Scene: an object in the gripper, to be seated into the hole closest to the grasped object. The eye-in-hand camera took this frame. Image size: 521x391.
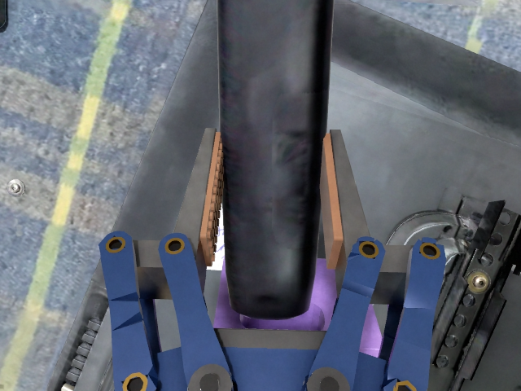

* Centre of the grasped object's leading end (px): (269, 308)
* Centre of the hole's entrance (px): (282, 315)
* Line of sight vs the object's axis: 48°
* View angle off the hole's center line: 42°
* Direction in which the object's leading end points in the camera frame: [0.00, 0.90, 0.45]
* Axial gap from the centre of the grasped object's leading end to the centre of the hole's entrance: 7.4 mm
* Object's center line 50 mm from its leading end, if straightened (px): (274, 232)
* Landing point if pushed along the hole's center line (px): (269, 317)
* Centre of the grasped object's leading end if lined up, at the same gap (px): (283, 306)
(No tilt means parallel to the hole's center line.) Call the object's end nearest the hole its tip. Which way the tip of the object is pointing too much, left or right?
It points too much to the right.
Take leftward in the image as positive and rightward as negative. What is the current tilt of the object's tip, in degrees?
-2°
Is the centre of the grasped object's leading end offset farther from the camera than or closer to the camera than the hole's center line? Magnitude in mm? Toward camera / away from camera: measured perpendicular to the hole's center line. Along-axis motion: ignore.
Closer, 2.3 mm
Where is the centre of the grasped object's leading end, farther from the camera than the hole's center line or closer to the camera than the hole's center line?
Closer
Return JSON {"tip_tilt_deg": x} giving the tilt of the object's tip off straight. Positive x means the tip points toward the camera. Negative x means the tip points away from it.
{"tip_tilt_deg": 5}
